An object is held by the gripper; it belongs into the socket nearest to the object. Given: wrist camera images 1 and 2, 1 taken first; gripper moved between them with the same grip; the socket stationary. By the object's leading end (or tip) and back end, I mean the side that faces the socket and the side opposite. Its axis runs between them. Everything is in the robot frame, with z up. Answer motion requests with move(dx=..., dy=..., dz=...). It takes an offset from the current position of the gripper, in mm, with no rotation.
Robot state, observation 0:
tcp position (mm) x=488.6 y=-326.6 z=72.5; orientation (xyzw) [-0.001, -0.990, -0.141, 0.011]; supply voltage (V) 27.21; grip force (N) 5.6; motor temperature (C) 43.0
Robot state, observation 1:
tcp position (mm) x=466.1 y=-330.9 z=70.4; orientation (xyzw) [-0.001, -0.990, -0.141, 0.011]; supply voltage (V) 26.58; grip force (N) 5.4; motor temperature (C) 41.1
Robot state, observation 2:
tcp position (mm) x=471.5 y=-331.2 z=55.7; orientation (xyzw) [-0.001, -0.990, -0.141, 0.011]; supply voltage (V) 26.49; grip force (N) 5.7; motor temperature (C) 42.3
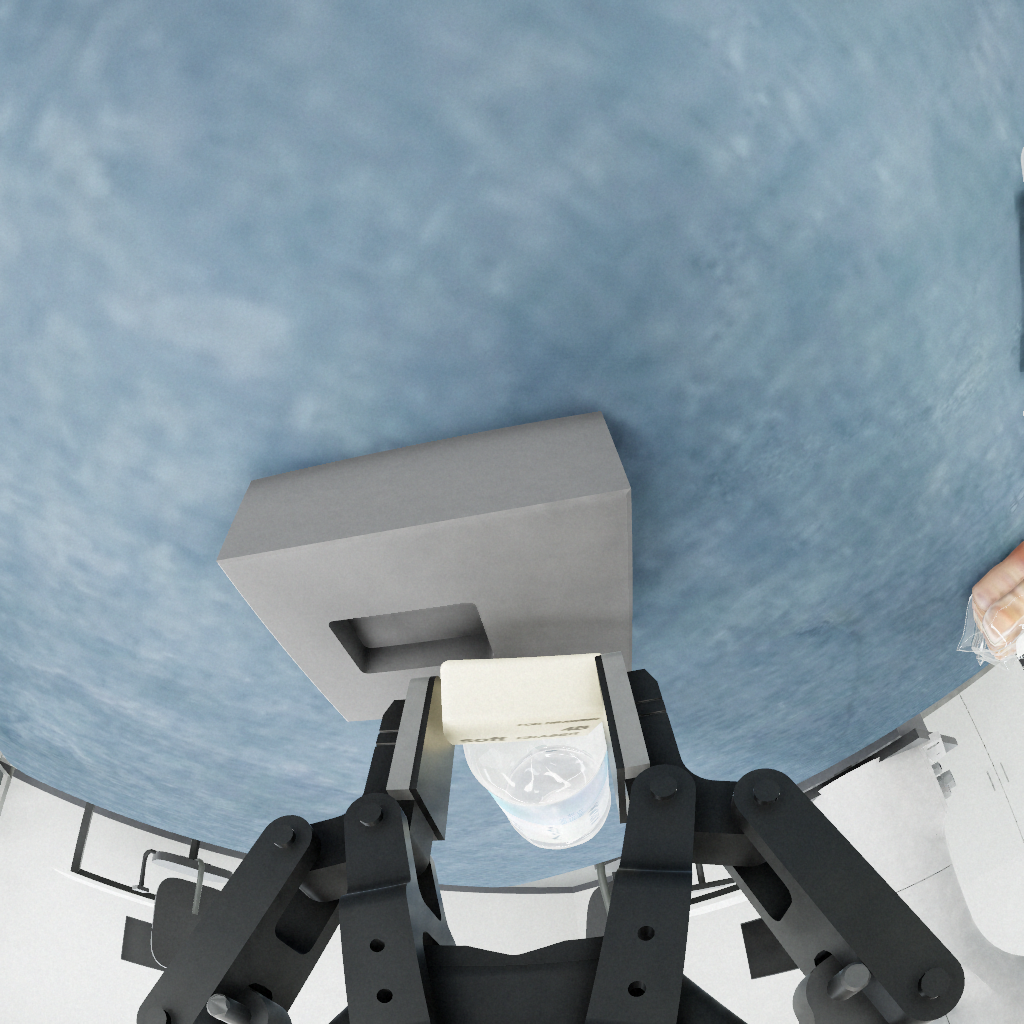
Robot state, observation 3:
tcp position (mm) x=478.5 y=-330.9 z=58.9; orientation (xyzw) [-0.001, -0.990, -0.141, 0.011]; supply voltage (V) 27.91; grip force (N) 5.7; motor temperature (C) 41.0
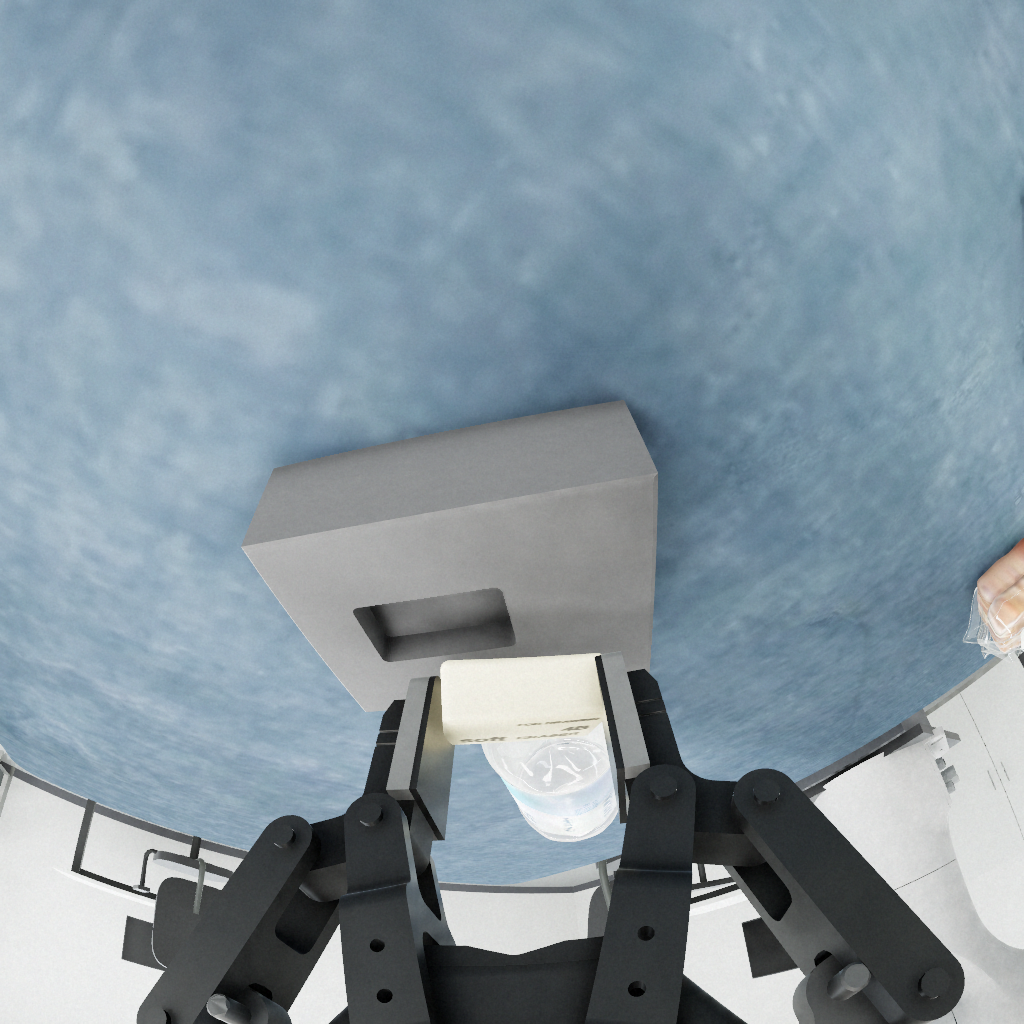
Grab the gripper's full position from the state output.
x=478.5 y=-330.9 z=58.9
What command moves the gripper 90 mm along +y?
move(dx=0.0, dy=90.0, dz=0.0)
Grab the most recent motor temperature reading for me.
41.0 C
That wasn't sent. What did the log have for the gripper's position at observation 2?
x=471.5 y=-331.2 z=55.7
